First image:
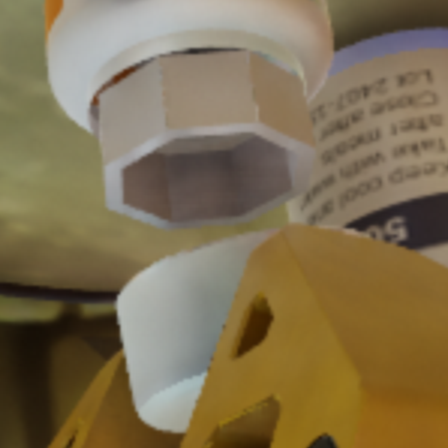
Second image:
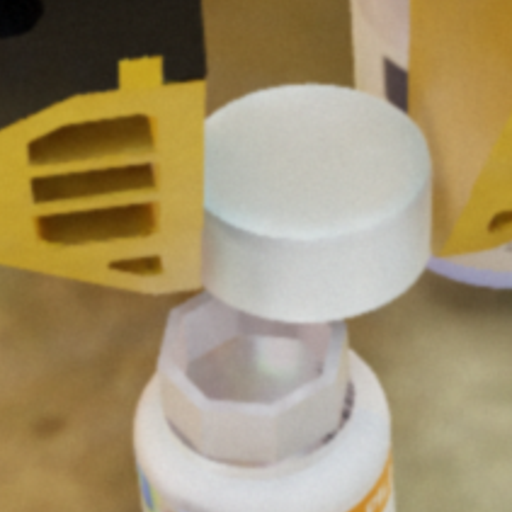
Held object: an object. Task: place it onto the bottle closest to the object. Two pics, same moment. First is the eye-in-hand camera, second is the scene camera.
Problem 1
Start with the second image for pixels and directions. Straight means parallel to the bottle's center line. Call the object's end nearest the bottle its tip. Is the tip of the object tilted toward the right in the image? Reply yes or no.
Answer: no
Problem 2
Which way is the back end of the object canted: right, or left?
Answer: It's canted right.
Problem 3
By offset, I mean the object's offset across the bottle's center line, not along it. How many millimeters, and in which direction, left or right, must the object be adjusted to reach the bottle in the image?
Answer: 6.1 mm, left
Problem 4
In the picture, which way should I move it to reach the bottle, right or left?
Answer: left
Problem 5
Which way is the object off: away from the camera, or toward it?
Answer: away
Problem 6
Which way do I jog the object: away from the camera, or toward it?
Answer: toward
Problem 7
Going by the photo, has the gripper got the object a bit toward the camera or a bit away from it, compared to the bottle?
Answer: A bit away from the camera, 7.9 mm.
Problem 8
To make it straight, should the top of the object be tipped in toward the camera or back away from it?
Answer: It should be tipped 7 degrees in toward the camera.
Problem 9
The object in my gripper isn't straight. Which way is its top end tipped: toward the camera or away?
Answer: Away from the camera.
